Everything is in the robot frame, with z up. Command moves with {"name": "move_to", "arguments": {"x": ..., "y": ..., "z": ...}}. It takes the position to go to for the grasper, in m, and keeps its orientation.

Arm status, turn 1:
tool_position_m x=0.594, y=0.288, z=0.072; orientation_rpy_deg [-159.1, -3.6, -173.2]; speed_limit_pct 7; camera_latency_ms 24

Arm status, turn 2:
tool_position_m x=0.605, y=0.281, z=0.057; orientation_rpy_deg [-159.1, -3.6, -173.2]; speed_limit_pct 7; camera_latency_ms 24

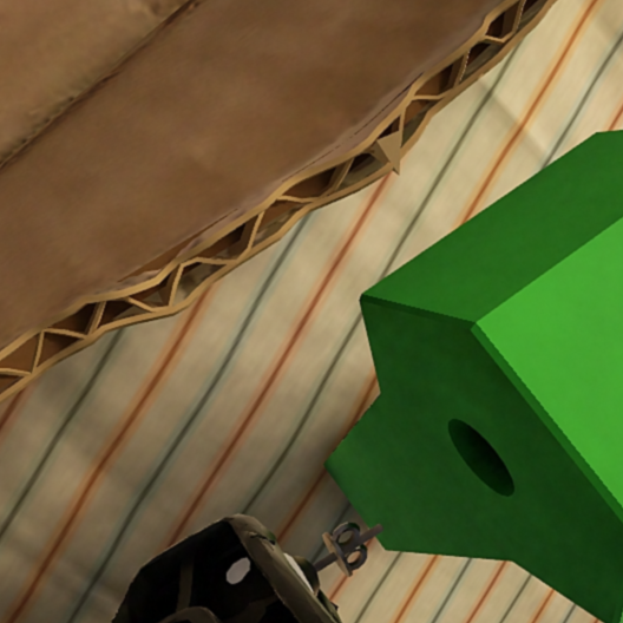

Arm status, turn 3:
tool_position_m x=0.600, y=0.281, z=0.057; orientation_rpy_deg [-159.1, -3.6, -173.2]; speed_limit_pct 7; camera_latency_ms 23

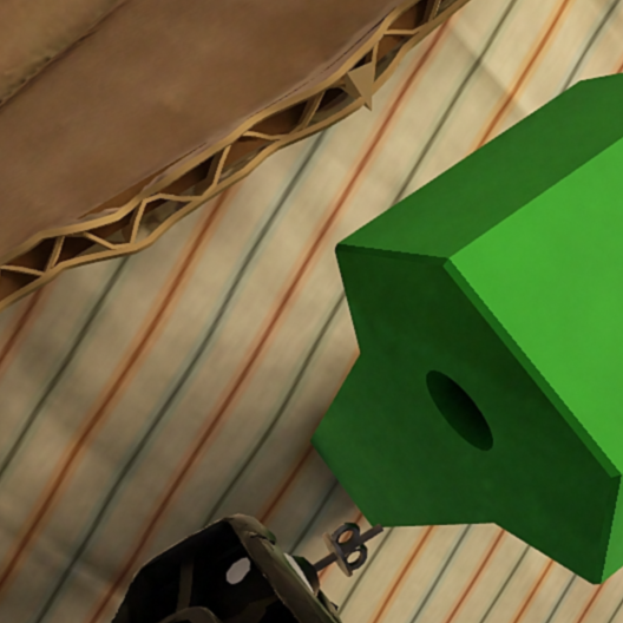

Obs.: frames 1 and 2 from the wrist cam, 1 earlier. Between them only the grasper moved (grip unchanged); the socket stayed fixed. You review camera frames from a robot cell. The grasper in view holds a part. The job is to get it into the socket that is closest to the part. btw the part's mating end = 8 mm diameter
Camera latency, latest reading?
23 ms
